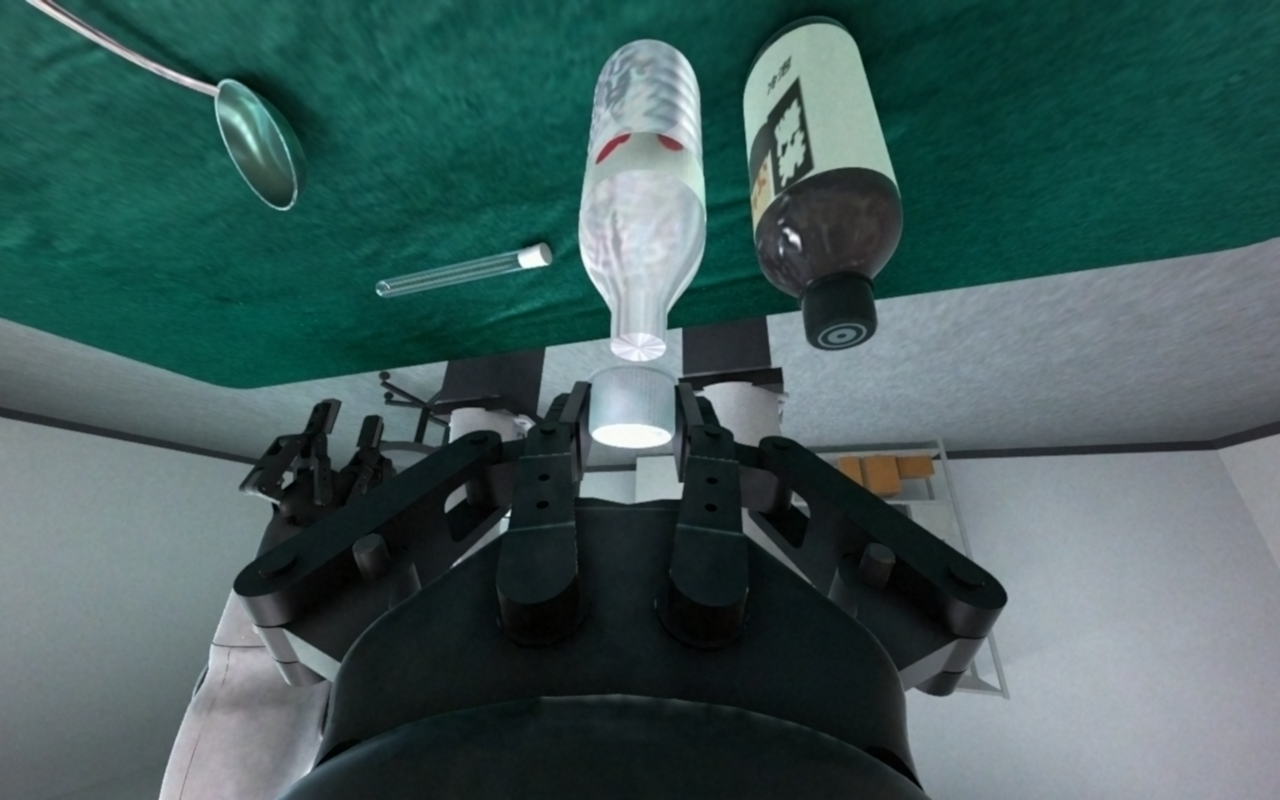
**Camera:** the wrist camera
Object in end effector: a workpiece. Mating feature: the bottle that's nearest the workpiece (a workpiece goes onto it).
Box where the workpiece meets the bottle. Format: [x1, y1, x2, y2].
[500, 210, 780, 490]
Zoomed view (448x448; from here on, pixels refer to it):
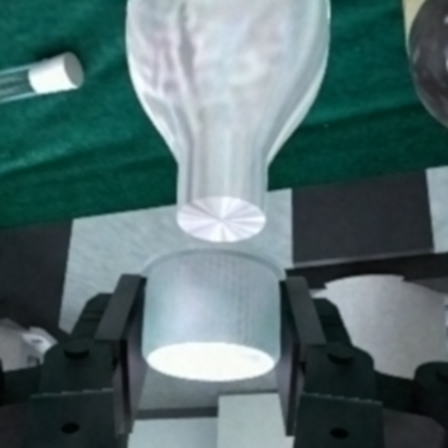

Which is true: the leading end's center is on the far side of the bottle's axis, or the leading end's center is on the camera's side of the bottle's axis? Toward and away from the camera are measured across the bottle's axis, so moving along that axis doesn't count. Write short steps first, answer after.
Leading end at [213, 275], bottle at [221, 221]
Gap along the axis ≈ 28.6 mm
Pushed straight on, it lands at [217, 175]
Its miss has a component of 45.3 px towards the camera
Scale that way ≈ 1.9 px/mm
Offset = 45.3 / 1.9 = 23.8 mm
So: camera's side
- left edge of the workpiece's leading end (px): [141, 273]
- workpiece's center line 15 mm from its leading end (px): [211, 334]
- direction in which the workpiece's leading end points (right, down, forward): [0.02, -0.92, 0.38]
